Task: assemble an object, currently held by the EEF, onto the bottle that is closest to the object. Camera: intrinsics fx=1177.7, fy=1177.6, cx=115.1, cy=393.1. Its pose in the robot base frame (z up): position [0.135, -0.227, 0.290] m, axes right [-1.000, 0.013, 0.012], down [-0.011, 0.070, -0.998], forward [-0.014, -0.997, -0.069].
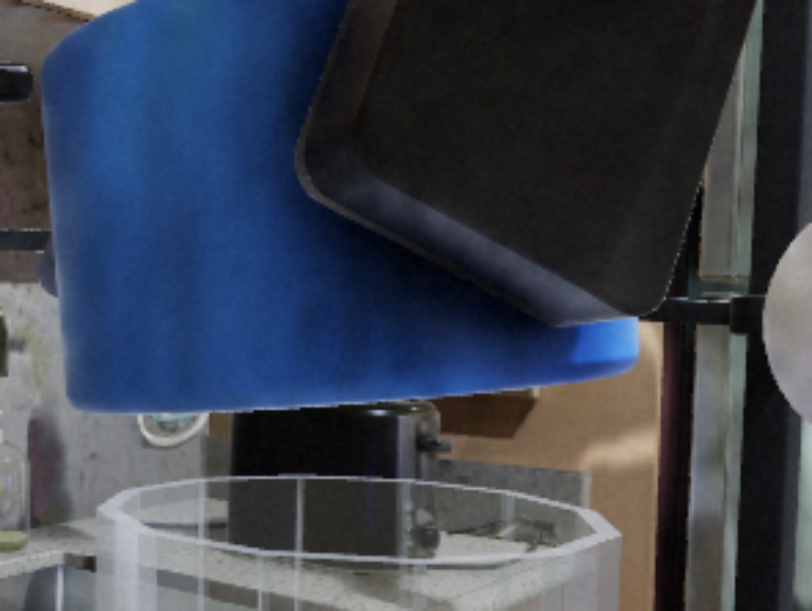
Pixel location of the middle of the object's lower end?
(342, 392)

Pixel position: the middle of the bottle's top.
(346, 510)

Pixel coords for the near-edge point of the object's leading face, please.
(341, 412)

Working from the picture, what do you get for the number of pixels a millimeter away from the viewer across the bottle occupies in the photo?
2.3

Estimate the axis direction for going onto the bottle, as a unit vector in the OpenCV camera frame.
[-0.01, 1.00, 0.07]

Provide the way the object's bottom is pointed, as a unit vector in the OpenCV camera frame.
[0.09, 1.00, 0.04]

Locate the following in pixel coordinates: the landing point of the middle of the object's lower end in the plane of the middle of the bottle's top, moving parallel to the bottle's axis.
(340, 498)

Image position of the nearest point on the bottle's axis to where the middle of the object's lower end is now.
(349, 398)

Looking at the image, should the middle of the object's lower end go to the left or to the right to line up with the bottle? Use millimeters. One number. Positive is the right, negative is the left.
0.5

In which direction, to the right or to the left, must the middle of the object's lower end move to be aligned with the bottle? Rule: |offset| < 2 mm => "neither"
neither

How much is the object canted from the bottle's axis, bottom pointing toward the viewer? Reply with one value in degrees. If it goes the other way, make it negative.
0.5

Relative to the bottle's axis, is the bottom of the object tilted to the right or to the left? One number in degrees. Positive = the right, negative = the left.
5.8

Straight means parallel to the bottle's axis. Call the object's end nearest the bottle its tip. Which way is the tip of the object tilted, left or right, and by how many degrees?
Right, 5.8 degrees

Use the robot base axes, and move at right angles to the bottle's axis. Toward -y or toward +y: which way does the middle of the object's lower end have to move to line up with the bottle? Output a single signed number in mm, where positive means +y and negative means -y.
5.4

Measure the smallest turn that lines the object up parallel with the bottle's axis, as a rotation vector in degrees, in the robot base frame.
[-2, -6, 0]

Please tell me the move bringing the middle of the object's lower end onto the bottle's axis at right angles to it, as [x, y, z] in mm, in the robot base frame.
[0.6, 5.4, 0.0]

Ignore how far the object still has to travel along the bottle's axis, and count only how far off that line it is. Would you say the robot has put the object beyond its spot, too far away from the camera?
Yes

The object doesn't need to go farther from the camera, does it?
No, it doesn't.

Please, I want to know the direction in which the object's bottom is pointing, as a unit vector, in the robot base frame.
[-0.10, 0.03, -0.99]
